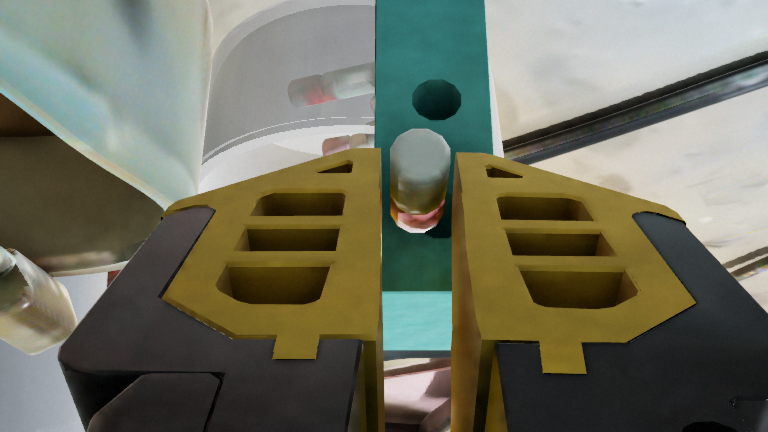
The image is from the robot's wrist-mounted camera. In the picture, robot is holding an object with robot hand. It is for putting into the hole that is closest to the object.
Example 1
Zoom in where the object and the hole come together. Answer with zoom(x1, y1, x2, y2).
zoom(310, 110, 550, 350)
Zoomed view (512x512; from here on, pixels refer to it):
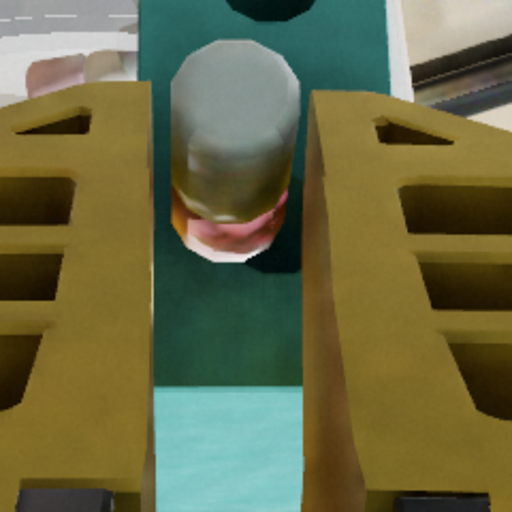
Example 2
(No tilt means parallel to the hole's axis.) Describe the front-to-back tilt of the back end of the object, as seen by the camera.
Leaning toward the camera
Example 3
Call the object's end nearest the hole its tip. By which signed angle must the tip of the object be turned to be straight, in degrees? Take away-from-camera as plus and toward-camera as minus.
-7°
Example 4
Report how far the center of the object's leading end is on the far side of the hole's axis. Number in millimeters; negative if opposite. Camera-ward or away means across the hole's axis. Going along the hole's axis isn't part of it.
-4.5
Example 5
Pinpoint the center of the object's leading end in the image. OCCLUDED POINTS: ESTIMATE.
(227, 213)
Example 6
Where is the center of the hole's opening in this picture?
(277, 223)
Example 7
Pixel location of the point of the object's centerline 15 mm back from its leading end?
(232, 137)
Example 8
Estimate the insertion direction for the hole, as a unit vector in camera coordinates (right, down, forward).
[0.01, 0.44, 0.90]
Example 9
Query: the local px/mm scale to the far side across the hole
11.4
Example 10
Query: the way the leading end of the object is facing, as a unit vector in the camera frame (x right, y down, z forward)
[0.01, 0.33, 0.94]
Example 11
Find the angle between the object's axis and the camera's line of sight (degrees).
20
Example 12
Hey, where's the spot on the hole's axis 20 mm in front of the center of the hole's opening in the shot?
(290, 97)
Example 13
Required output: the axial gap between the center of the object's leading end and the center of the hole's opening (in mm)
10.1
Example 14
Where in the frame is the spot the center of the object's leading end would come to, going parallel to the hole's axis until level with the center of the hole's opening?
(224, 271)
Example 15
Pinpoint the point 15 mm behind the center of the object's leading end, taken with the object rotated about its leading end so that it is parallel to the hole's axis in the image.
(232, 113)
